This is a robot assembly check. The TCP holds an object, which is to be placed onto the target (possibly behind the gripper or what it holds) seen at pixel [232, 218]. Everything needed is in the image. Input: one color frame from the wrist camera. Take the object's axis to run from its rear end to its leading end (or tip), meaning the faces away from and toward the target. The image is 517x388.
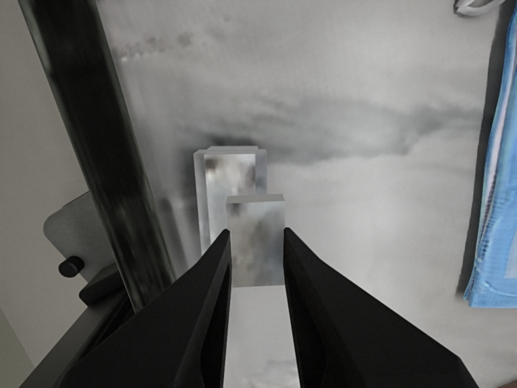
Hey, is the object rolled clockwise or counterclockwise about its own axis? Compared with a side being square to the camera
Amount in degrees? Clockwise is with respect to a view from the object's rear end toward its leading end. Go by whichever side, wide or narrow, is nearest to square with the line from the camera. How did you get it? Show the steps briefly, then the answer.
Across its leading end, its midline runs from (230, 237) to (282, 235)
Square to the camera, that would run from (230, 238) to (282, 235)
So it's rolled about 1° clockwise
Answer: Clockwise, 1°
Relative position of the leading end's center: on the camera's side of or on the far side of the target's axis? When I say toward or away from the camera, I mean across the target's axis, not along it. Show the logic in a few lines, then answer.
Leading end at (256, 236), target at (232, 218)
Gap along the axis ≈ 34.2 mm
Pushed straight on, it lands at (255, 210)
Its miss has a component of 10.2 px towards the camera
Scale that way ≈ 1.52 px/mm
Offset = 10.2 / 1.52 = 6.7 mm
Answer: Camera's side
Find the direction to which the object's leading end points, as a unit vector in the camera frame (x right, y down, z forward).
[-0.03, -0.33, 0.94]
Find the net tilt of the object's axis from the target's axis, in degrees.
2°
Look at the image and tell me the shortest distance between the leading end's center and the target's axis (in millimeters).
15.4 mm
